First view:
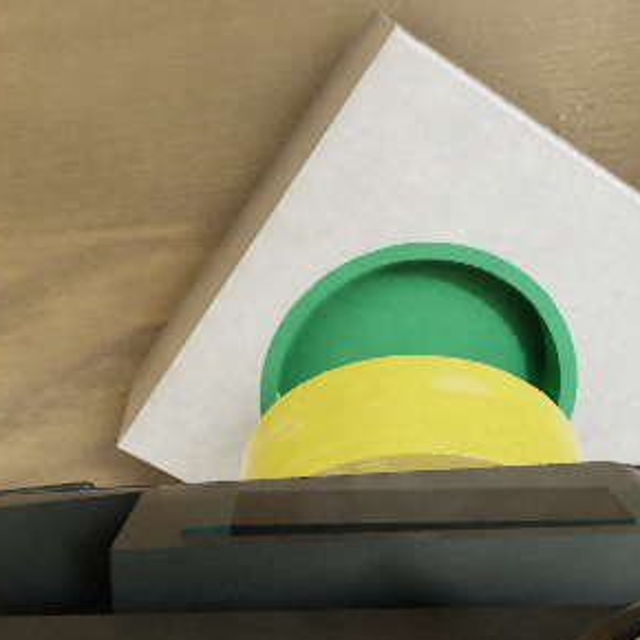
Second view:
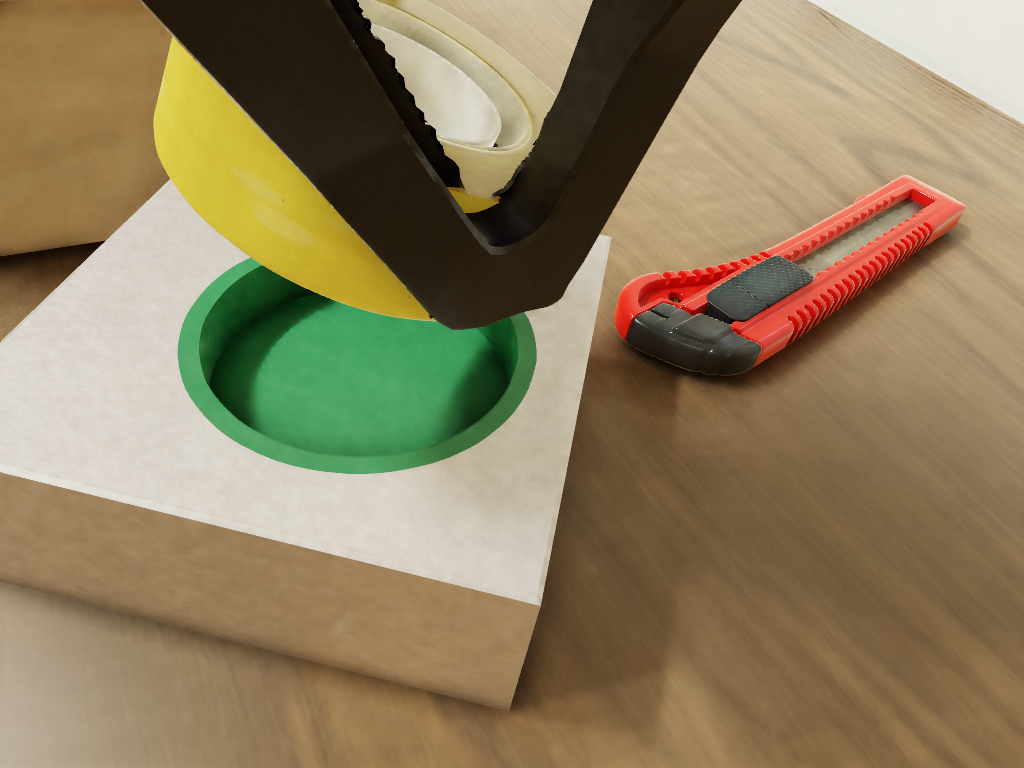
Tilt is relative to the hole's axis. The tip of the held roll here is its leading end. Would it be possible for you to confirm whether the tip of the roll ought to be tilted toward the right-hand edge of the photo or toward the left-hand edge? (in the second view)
It ought to be tilted toward the right-hand edge.
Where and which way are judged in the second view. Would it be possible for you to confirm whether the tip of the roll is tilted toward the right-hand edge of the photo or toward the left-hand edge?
It is tilted toward the left-hand edge.
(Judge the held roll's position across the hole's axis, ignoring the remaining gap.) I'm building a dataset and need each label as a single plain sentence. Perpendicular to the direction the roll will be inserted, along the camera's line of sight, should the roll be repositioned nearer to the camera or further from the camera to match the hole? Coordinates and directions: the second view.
It should be repositioned further from the camera.
